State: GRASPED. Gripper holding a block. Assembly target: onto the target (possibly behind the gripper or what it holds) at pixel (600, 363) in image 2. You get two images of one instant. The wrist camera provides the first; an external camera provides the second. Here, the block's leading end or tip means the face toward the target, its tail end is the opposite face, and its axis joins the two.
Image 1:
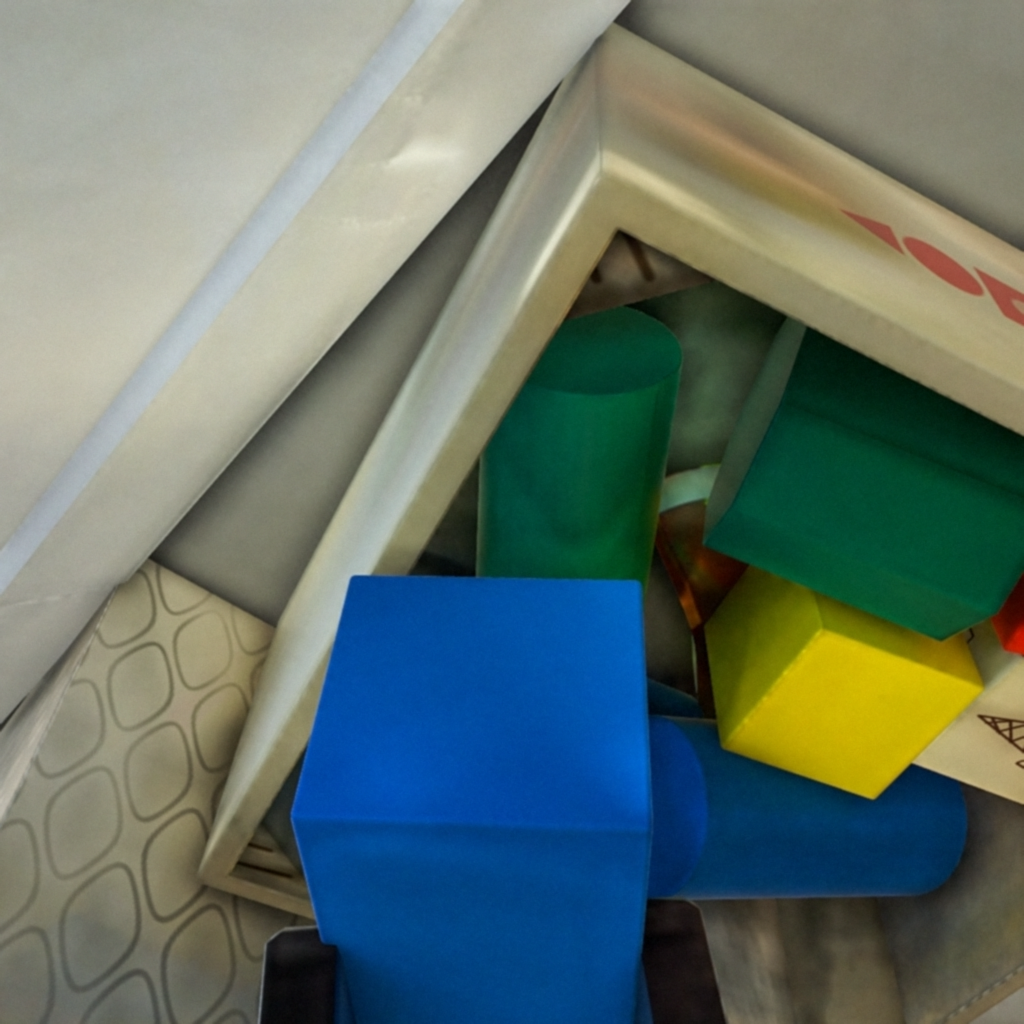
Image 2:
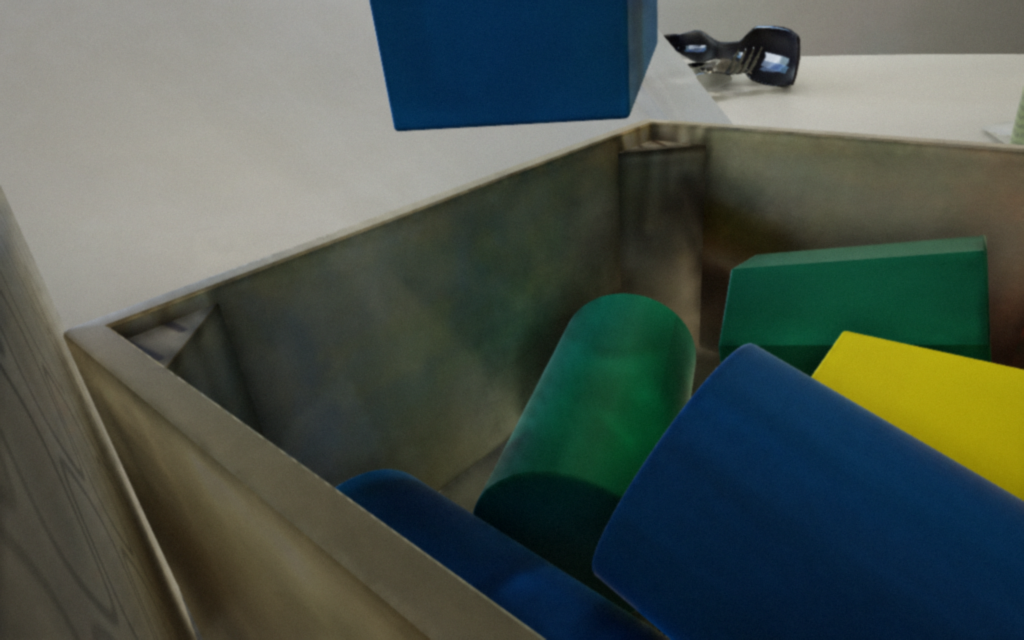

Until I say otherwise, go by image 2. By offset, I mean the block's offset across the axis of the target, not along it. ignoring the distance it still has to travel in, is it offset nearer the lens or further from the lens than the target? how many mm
further from the lens, 9 mm

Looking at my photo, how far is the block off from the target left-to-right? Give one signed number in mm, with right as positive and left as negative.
-6 mm

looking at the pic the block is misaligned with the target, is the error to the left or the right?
to the left

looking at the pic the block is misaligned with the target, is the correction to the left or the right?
to the right

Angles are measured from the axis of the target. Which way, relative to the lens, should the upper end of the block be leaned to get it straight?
Away from the lens

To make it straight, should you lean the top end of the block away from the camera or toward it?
away
